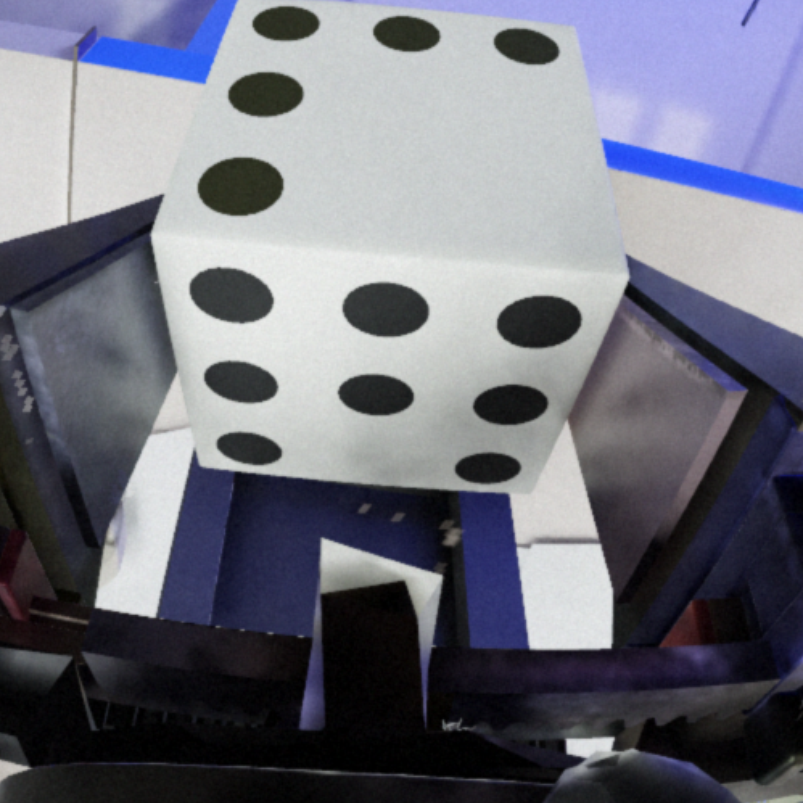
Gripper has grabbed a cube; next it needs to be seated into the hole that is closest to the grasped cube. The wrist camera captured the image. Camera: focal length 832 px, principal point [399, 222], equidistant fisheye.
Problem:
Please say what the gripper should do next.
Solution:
Tilt the cube's tail end 5° to the right and 15° away from the viewer, pivoting on its leading end. Move the cube 6.3 mm to the right and 10.1 mm away from the viewer. Then push it straight in.
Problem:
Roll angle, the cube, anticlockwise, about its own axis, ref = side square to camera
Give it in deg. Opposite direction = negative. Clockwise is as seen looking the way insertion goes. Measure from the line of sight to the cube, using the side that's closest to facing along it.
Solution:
1
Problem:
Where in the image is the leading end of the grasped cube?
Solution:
[375, 351]
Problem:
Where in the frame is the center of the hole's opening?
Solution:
[346, 551]
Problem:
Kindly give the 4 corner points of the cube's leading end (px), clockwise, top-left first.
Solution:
[249, 230], [517, 253], [532, 497], [197, 469]
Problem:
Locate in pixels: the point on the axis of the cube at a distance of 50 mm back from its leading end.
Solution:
[397, 149]
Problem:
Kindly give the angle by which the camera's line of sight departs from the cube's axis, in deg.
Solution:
36°
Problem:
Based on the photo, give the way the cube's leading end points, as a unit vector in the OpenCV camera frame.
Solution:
[-0.08, 0.71, 0.70]
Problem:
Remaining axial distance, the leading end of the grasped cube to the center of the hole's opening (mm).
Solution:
76.3 mm
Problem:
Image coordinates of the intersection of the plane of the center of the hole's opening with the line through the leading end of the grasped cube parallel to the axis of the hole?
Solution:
[313, 574]
